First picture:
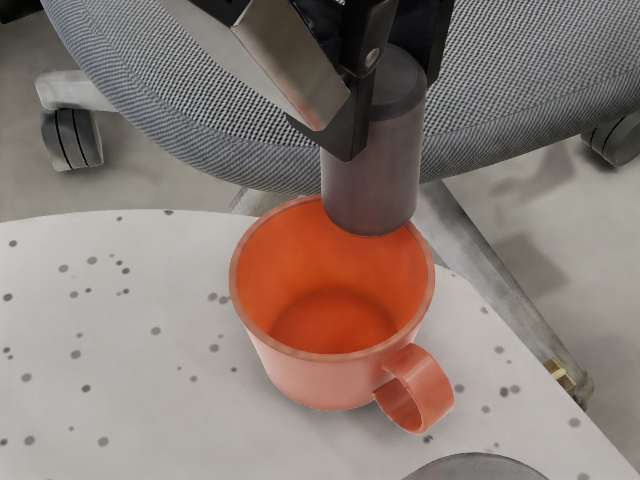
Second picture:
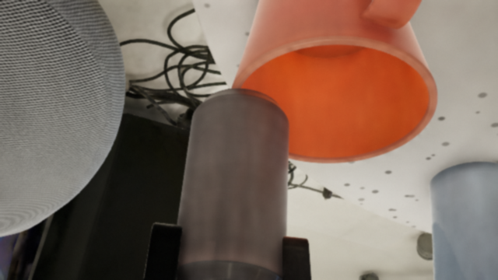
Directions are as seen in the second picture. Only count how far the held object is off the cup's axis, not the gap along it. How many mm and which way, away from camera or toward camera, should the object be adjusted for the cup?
2.0 mm toward the camera.
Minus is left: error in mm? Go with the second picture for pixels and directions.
-25.6 mm
